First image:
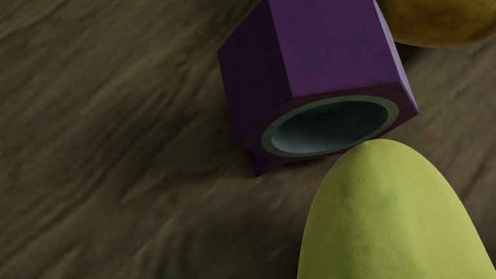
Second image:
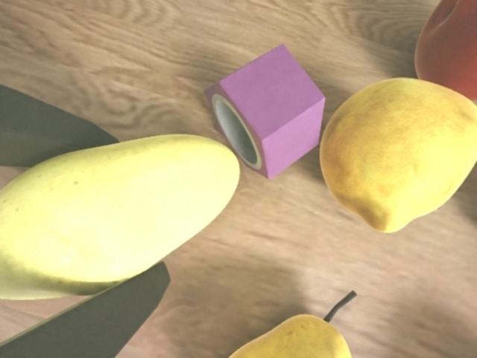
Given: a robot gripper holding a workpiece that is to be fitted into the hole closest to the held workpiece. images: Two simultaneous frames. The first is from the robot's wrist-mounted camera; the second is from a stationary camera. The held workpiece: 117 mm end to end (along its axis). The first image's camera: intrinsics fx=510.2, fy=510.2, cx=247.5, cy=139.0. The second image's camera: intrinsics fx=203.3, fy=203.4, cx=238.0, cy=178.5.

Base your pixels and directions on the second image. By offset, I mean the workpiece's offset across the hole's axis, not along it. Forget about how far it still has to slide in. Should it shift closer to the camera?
No
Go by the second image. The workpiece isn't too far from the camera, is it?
No, it isn't.
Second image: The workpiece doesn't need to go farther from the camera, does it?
Yes, it does.
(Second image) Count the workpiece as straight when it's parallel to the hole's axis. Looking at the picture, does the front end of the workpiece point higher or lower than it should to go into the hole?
lower
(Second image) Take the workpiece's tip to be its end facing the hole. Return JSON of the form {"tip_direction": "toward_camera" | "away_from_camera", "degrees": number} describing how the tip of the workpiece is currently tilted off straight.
{"tip_direction": "toward_camera", "degrees": 2}
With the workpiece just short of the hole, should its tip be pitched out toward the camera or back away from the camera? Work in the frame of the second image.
Back away from the camera
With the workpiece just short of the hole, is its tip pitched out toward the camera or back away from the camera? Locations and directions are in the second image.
Out toward the camera
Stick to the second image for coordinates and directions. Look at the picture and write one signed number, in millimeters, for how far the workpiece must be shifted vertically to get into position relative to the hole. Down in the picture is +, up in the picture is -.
-11.4 mm
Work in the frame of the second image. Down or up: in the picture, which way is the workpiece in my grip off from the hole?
down
